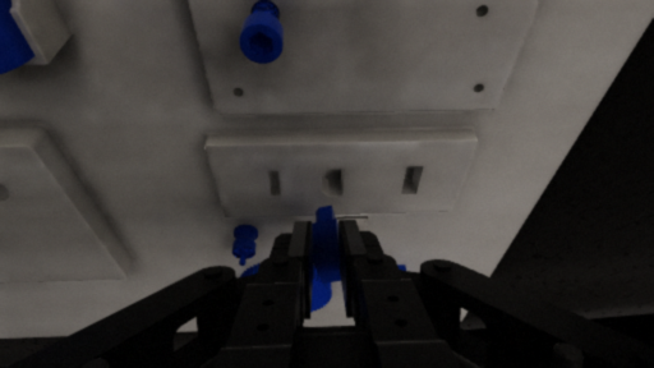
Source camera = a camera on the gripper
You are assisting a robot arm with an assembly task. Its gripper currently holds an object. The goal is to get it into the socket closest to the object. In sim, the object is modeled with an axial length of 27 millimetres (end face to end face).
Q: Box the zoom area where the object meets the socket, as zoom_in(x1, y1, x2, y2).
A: zoom_in(240, 130, 400, 290)
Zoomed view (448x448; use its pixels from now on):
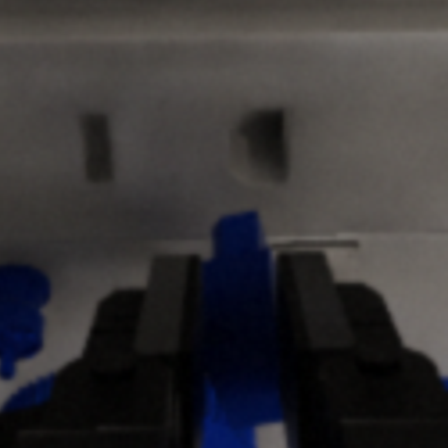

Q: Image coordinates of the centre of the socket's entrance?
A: (260, 149)

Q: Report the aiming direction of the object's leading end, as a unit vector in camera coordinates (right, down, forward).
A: [-0.04, -0.68, 0.74]

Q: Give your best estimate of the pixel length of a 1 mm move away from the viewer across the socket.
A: 4.0

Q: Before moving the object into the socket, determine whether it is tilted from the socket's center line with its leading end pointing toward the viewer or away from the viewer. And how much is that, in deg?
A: away, 5 degrees

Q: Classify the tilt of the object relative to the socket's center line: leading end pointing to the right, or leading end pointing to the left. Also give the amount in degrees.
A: 0 degrees

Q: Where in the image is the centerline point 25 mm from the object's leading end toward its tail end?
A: (251, 375)

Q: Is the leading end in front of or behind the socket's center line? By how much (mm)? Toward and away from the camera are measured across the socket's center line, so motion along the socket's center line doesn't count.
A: behind, 7.4 mm

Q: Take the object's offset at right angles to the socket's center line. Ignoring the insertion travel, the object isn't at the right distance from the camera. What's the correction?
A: Bring it closer to the camera.

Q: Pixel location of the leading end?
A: (245, 248)

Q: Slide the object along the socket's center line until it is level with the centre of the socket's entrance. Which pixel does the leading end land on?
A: (241, 179)

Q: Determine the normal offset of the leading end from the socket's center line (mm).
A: 8.1 mm
